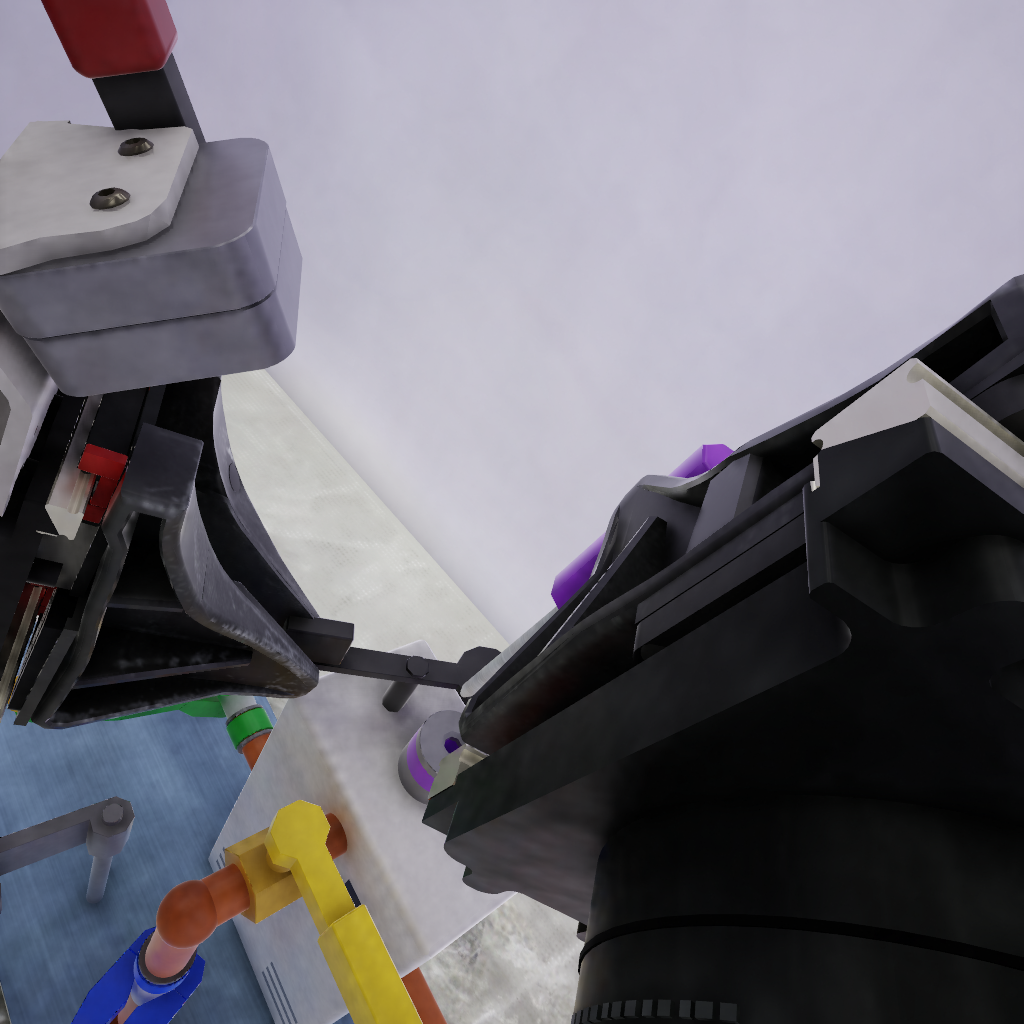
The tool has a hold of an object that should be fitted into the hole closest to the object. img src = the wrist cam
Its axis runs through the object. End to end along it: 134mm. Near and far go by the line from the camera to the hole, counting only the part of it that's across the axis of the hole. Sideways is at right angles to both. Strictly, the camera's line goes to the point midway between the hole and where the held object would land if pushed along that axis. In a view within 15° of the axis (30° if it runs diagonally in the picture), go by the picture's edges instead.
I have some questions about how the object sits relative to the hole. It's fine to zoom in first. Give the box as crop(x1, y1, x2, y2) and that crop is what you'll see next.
crop(340, 630, 480, 770)
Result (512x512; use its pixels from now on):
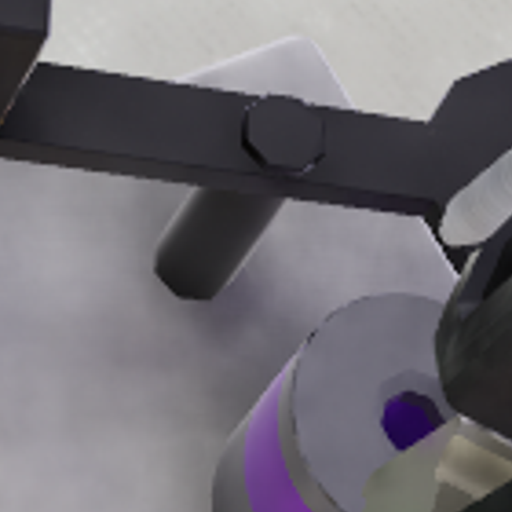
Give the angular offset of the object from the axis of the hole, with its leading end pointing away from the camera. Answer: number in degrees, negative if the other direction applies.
2
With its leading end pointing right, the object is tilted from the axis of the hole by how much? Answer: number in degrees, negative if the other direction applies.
-7
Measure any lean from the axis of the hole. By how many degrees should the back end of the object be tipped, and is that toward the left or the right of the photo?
7°, toward the left.
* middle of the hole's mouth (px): x=418, y=417
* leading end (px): x=451, y=233
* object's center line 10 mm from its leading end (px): x=499, y=193
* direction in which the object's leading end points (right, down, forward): [-0.51, 0.55, 0.66]
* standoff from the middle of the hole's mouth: 27.3 mm
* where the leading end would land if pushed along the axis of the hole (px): x=346, y=360
